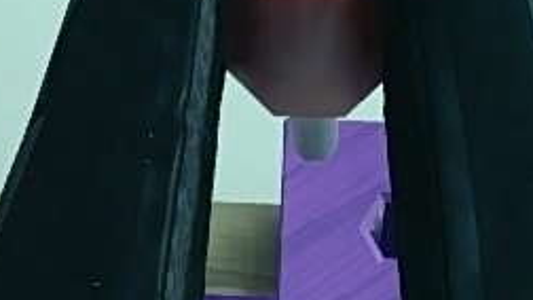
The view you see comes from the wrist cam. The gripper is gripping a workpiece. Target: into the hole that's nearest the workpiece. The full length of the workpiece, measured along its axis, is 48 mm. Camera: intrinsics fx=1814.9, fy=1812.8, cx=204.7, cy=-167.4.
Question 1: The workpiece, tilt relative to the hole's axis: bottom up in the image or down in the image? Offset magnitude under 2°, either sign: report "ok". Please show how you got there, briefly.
Bottom at (315, 151)
30 mm back along its center line: (309, 11)
If it were straight, that would be at (312, 42)
The difference has a component of 30.7 px up in the image
At about 12.63 px/mm, that's 30.7 / 12.63 = 2.4 mm
Its back end leans asin(2.4 / 30) = 5° that way, so its bottom points down in the image
Answer: down
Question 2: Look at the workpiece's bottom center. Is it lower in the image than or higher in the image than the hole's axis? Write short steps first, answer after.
Bottom at (315, 151), hole at (400, 228)
Gap along the axis ≈ 20.4 mm
Pushed straight in, it lands at (316, 207)
Its miss has a component of 22.8 px up in the image
Scale that way ≈ 10.0 px/mm
Offset = 22.8 / 10.0 = 2.3 mm
Answer: higher
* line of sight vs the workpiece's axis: 20°
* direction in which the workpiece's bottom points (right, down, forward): [0.07, 0.50, 0.86]
